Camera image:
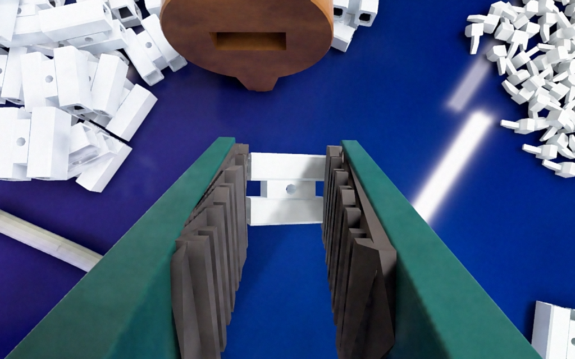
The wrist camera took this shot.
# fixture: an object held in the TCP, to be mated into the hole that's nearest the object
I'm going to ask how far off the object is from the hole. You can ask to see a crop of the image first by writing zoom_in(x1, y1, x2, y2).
zoom_in(100, 0, 450, 350)
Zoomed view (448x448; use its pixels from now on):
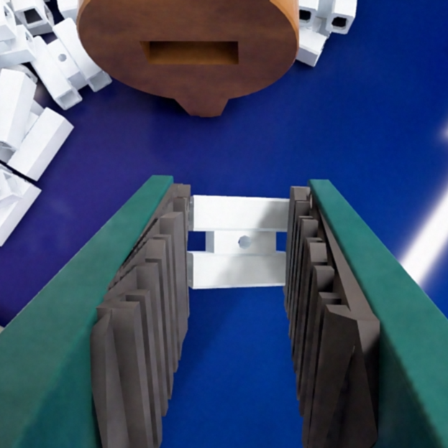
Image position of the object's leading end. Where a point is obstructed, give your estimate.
(239, 198)
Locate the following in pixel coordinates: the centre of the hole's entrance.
(191, 53)
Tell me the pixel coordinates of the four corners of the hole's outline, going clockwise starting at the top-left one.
(139, 41), (238, 41), (238, 64), (148, 64)
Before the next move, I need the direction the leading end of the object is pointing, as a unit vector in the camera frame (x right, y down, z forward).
[0.01, -1.00, 0.00]
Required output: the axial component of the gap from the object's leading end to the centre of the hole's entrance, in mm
34.7
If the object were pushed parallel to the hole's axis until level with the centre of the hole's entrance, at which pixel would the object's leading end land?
(240, 39)
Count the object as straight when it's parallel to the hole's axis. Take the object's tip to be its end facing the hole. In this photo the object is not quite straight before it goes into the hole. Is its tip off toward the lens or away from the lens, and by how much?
Toward the lens, 7.7°
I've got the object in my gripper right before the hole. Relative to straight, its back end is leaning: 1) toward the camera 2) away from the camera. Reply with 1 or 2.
2
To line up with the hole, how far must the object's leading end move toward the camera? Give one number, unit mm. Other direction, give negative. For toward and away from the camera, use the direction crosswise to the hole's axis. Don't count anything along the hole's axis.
-6.1
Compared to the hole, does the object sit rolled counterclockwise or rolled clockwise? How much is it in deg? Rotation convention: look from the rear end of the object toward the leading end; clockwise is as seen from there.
18.3 degrees clockwise
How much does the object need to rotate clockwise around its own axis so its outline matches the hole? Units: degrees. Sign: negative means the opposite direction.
-18.3
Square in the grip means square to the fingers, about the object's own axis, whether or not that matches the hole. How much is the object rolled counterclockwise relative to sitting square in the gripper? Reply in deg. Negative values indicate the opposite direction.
-17.8
